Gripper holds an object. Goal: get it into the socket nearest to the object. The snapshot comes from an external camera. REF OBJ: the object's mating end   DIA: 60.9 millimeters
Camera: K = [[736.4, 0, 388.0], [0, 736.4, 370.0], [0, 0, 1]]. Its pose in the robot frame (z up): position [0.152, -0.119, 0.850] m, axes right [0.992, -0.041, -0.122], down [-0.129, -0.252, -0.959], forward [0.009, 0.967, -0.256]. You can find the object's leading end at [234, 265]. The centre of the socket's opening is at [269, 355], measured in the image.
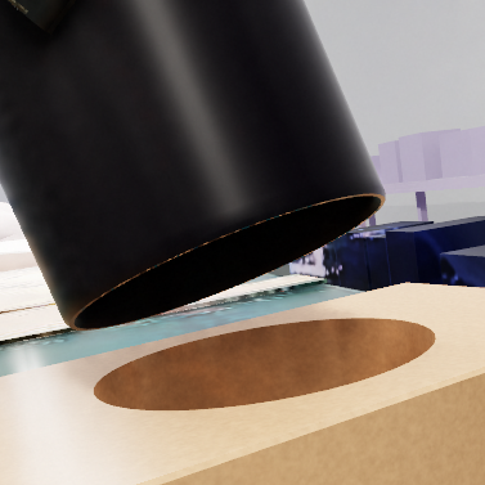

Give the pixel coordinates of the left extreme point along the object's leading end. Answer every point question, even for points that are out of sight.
[72, 331]
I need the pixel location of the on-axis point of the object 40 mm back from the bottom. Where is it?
[142, 58]
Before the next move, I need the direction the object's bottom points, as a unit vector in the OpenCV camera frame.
[0.40, 0.92, 0.06]
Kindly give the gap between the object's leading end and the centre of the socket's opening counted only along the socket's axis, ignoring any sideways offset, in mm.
17.3 mm
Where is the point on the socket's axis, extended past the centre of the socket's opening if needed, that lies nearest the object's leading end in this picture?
[253, 263]
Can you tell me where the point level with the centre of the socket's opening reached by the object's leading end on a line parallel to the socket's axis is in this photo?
[250, 357]
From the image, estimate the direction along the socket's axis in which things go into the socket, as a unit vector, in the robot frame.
[0.00, 0.00, -1.00]
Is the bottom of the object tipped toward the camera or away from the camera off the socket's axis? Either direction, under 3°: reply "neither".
Toward
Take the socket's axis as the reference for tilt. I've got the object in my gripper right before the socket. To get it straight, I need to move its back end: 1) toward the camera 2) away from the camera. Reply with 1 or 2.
1
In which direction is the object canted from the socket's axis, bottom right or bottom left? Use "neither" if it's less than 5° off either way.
Right
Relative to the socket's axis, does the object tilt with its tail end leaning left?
Yes
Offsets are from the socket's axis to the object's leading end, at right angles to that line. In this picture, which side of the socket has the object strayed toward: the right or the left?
It has strayed toward the left.
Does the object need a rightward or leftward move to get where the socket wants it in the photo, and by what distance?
Rightward, 3.5 mm
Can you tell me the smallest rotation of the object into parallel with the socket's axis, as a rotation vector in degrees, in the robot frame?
[11, 16, 0]
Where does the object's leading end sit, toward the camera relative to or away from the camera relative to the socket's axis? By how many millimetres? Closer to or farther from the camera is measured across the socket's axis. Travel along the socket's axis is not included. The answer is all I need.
Away, 1.3 mm
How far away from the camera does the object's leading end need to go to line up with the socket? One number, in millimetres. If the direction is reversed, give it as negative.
-1.3
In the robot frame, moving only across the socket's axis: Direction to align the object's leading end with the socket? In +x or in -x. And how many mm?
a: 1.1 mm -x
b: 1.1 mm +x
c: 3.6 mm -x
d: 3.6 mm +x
d
